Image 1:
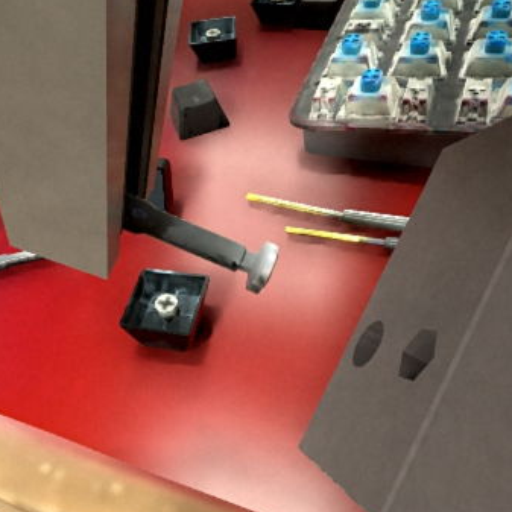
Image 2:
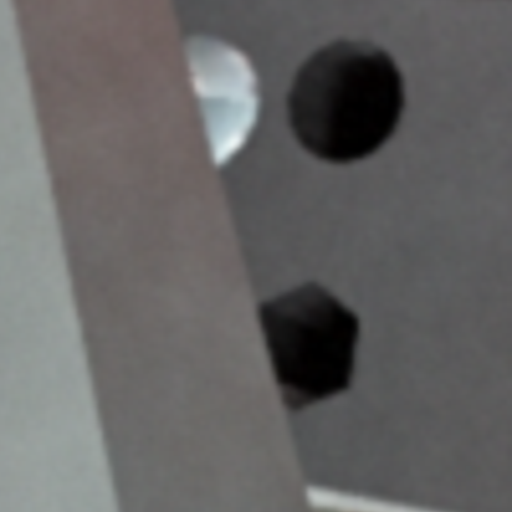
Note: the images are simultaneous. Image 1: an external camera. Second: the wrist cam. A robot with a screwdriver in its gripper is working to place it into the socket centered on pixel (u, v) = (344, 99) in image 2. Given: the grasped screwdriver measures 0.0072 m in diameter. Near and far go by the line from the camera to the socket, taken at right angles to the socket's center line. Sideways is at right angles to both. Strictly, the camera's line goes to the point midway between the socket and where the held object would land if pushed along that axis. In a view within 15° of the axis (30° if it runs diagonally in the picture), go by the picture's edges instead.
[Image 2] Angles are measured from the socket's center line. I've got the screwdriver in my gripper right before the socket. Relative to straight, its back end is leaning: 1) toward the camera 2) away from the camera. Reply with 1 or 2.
2

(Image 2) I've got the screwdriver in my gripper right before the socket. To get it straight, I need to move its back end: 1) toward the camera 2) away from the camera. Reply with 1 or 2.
1

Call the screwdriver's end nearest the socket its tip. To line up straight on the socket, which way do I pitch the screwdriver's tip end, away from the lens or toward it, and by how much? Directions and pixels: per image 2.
Away from the lens, 6°

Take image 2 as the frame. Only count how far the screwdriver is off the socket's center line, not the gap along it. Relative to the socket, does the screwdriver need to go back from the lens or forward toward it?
Back from the lens, 4.0 mm.

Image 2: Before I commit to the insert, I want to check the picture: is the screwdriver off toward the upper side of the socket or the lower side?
It's off toward the lower side in the picture.

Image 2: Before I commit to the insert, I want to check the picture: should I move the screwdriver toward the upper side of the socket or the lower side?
Move it toward the upper side in the picture.

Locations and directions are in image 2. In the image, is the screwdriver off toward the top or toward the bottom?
Bottom
